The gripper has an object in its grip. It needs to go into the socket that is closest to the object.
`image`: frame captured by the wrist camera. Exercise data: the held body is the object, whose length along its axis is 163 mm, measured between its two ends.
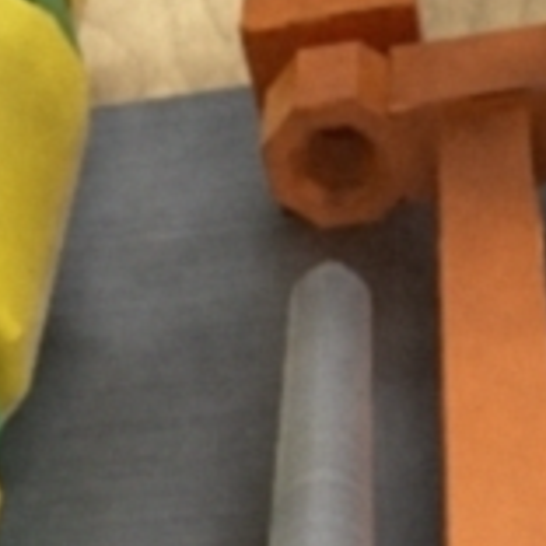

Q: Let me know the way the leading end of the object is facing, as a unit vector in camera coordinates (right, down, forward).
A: [0.03, -0.54, 0.84]
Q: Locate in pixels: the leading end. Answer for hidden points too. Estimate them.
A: (331, 275)
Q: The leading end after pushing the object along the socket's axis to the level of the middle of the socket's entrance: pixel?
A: (338, 130)
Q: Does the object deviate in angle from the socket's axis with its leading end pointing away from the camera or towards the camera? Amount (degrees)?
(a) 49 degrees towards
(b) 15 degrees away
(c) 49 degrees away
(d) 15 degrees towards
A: b
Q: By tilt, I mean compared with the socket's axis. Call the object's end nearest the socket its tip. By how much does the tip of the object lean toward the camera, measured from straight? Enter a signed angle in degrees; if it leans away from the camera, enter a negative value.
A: -15°
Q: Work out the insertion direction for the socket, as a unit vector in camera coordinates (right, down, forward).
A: [0.04, -0.74, 0.68]
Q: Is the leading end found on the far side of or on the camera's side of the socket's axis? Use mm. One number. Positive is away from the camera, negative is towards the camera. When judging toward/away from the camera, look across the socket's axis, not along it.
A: -4
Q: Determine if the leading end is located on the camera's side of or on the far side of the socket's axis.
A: camera's side
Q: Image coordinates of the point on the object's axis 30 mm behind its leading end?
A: (323, 476)
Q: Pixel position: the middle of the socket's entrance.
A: (338, 165)
